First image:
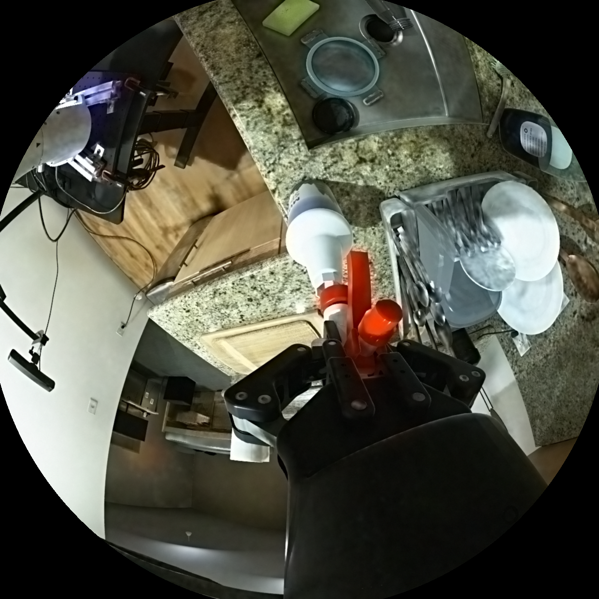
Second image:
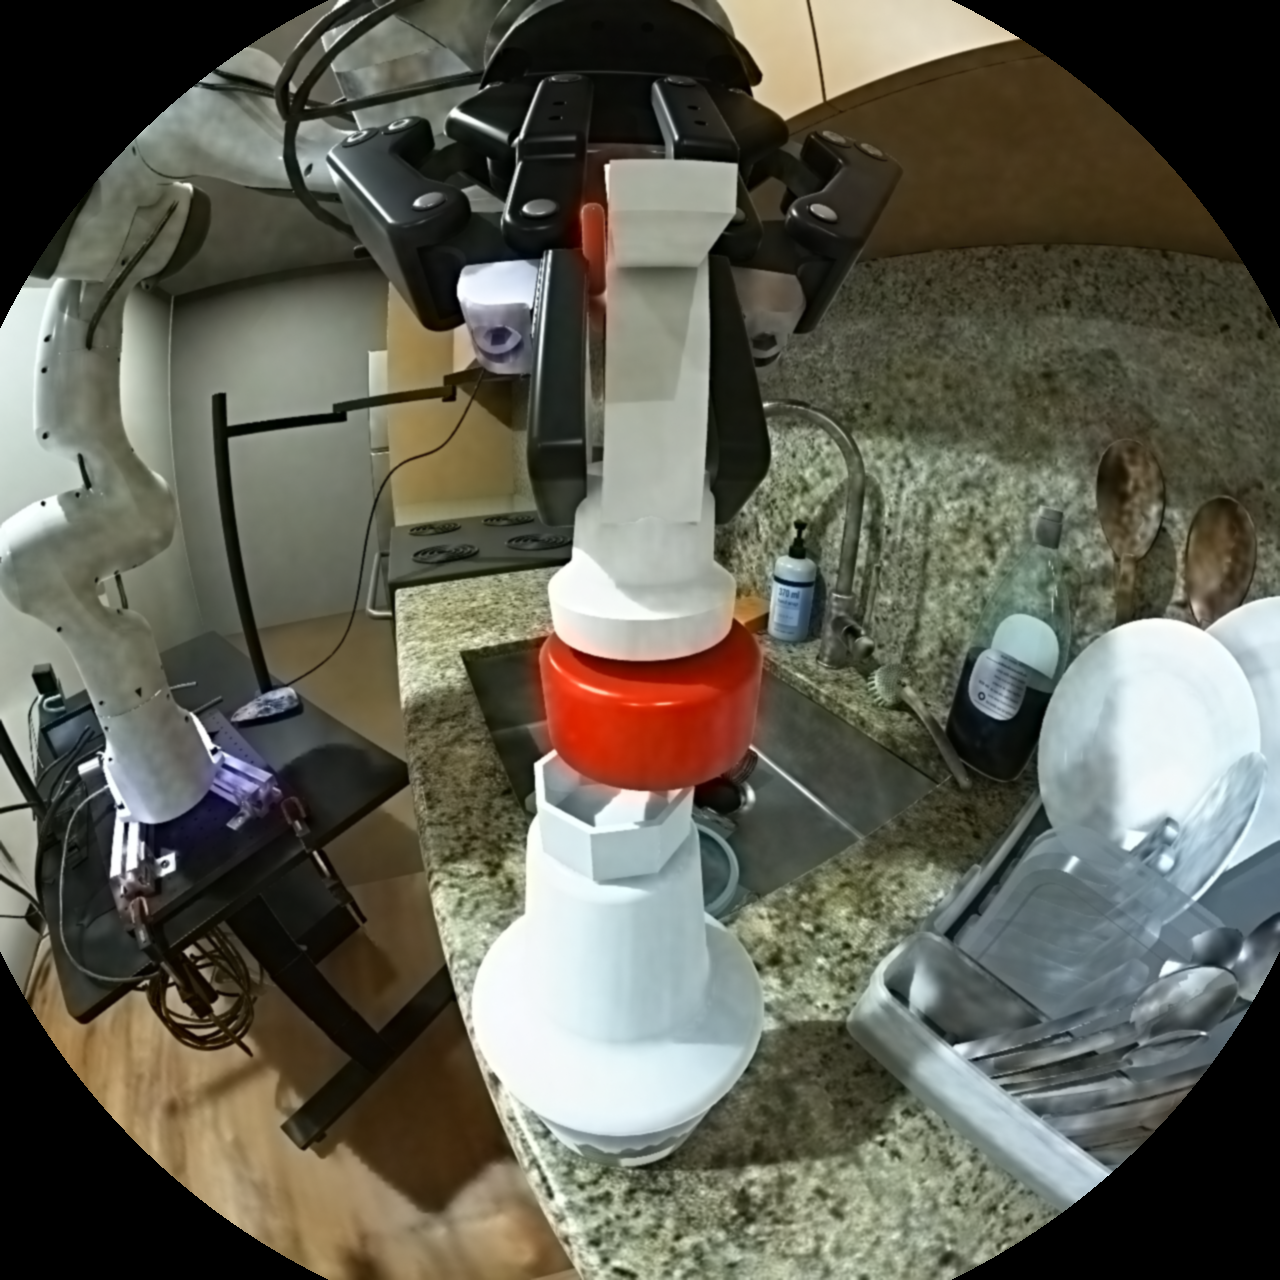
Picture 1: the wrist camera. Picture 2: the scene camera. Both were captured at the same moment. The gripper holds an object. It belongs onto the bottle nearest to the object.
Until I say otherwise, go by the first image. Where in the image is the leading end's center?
(337, 296)
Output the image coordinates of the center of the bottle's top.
(329, 290)
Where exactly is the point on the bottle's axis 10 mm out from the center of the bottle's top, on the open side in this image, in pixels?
(330, 298)
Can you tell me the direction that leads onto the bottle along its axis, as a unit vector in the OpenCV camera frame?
[-0.03, -0.73, 0.68]
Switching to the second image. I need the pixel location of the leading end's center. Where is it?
(651, 719)
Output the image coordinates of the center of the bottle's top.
(612, 776)
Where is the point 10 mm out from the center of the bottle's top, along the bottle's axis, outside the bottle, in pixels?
(611, 726)
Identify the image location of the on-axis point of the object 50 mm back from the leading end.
(649, 384)
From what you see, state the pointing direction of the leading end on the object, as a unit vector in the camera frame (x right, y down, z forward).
[0.01, 0.89, 0.46]
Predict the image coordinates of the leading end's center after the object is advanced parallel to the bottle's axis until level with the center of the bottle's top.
(649, 766)
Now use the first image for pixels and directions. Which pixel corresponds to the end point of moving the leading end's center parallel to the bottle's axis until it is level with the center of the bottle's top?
(336, 289)
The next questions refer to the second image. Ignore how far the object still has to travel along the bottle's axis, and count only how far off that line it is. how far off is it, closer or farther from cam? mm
farther, 2.6 mm
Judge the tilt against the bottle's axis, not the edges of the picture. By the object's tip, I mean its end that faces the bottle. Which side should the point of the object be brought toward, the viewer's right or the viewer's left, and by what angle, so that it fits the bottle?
The viewer's left, 2°
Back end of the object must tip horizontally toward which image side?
Right
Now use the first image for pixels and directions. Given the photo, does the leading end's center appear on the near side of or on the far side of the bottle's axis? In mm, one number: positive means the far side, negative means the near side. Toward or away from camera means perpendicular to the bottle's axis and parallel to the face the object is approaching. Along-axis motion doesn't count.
-0.3
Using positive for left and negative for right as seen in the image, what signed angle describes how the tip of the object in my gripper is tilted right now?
-3°
